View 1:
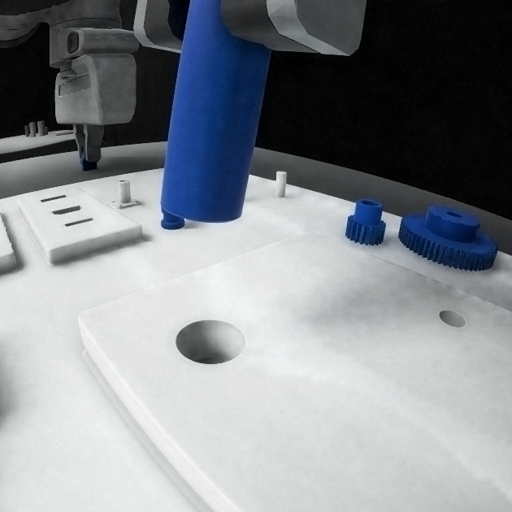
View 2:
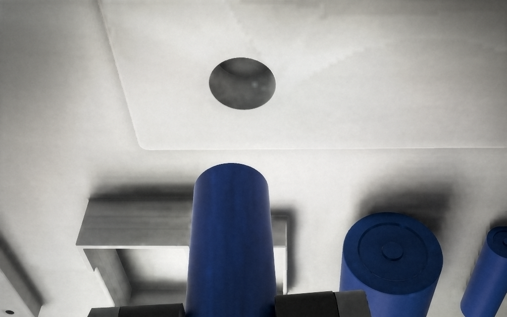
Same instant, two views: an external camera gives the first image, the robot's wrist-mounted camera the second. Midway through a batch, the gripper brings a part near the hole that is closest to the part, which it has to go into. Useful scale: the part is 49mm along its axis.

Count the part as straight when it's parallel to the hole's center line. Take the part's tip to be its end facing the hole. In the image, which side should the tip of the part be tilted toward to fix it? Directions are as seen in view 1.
Right

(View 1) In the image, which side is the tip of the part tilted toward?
Left

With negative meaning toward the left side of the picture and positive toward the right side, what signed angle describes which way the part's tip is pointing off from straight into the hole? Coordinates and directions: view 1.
-8°

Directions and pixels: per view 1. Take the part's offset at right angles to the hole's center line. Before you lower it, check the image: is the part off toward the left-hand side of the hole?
Yes
